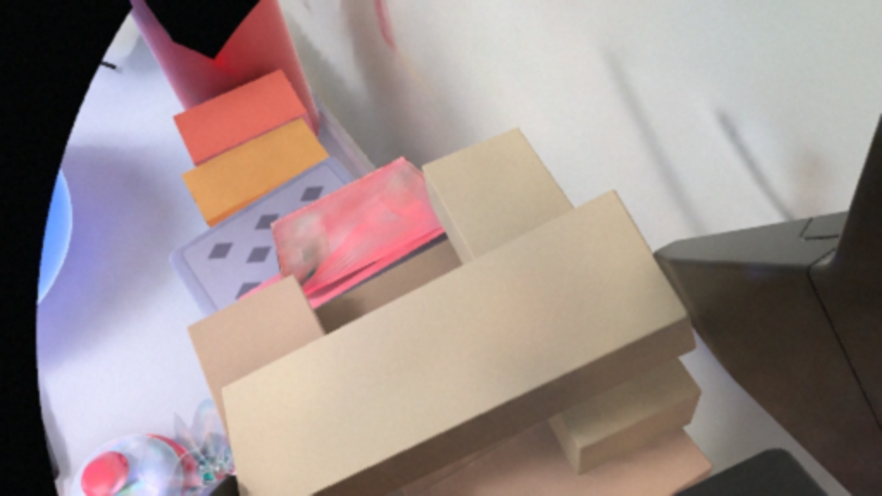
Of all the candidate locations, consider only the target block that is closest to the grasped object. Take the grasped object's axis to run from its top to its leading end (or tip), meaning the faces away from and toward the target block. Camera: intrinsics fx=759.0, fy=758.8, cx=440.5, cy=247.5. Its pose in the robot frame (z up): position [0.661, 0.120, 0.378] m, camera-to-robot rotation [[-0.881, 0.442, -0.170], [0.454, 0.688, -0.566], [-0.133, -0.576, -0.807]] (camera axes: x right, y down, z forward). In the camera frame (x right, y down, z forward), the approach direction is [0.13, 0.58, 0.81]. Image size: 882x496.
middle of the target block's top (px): (453, 403)
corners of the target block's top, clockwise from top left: (359, 394), (492, 323), (552, 413), (408, 493)
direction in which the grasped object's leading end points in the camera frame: [0.36, 0.44, 0.82]
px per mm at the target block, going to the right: 4.9
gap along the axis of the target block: 24.6 mm
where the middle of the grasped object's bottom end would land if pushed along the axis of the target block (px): (476, 435)
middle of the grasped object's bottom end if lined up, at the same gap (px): (436, 347)

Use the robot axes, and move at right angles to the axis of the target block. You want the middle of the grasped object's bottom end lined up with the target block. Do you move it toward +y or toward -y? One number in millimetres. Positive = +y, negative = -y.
-8.4

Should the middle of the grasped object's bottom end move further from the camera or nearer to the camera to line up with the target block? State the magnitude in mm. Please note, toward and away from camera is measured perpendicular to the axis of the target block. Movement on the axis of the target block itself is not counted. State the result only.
further, 8.0 mm

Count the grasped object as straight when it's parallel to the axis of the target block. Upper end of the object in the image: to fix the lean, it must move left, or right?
right

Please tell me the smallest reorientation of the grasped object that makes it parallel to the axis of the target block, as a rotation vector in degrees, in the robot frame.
[0, -15, 0]

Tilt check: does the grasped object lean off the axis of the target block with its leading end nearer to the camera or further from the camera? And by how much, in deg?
further, 4°

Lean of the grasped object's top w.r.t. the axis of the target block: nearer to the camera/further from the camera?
nearer

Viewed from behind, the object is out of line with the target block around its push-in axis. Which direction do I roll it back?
Counterclockwise

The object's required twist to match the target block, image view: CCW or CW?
CCW

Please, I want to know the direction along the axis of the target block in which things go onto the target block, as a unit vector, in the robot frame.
[0.00, 0.00, -1.00]

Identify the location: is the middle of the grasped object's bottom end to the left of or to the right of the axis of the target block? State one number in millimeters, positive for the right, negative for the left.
2.8

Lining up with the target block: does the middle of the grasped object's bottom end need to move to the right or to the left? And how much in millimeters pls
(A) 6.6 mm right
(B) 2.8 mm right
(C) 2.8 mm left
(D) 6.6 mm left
C

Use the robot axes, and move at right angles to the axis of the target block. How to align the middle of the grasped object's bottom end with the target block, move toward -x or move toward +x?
+x
